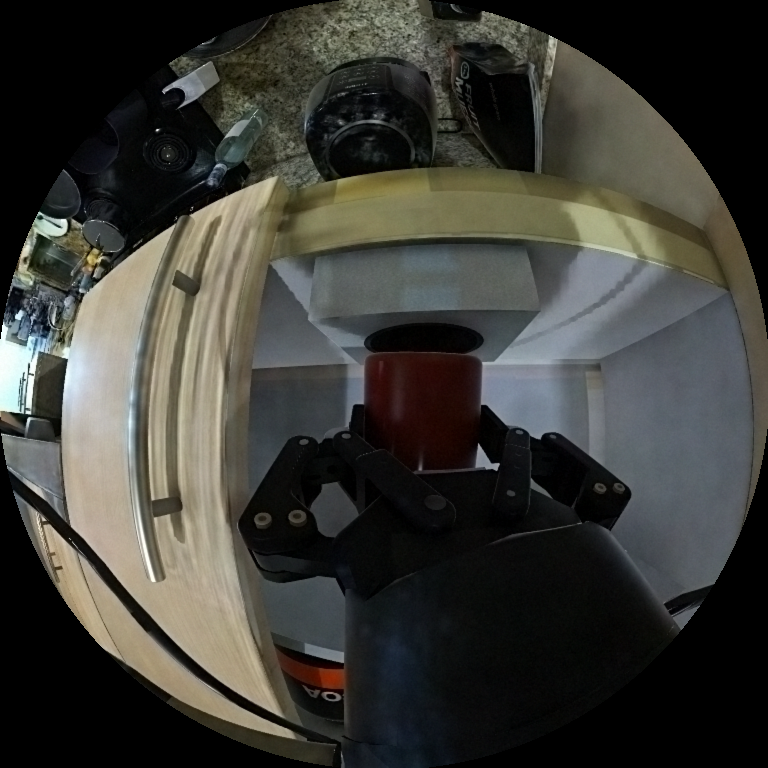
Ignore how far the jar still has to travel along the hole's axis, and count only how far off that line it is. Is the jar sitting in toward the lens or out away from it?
in
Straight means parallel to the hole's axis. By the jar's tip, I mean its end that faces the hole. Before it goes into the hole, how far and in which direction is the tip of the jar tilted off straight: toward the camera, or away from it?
12.4° toward the camera
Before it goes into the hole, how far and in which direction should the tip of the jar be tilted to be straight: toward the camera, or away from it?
12.4° away from the camera
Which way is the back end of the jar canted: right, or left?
It's canted left.
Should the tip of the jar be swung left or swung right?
It should be swung left.
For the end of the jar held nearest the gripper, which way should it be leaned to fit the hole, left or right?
right
